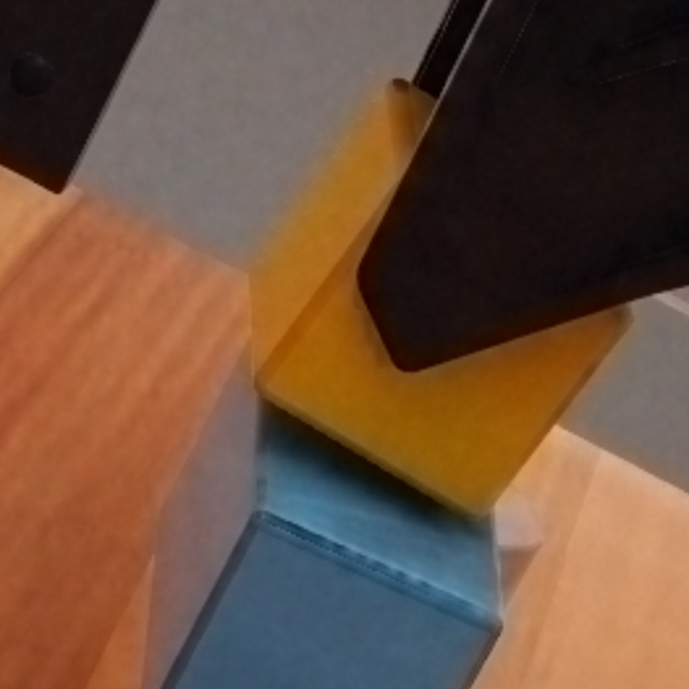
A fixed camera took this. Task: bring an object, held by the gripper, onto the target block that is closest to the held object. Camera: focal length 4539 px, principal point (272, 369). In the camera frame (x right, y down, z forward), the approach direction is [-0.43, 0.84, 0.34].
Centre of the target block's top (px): (380, 455)
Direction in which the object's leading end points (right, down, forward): [-0.56, 0.76, 0.33]
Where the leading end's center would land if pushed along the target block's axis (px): (340, 435)
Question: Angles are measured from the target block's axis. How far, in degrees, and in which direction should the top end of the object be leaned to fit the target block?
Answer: 8.2° to the left
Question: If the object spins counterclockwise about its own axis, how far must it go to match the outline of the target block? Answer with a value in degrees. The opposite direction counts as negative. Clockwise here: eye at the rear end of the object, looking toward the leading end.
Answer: -3.3
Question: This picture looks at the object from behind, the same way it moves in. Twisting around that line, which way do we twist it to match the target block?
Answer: Clockwise.
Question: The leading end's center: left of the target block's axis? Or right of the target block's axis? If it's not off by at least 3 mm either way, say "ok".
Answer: Left
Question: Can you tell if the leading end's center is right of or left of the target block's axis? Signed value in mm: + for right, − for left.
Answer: -4.9
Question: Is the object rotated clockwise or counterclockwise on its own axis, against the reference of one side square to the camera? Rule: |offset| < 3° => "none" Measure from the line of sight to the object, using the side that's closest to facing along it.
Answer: Counterclockwise
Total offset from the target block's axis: 4.9 mm
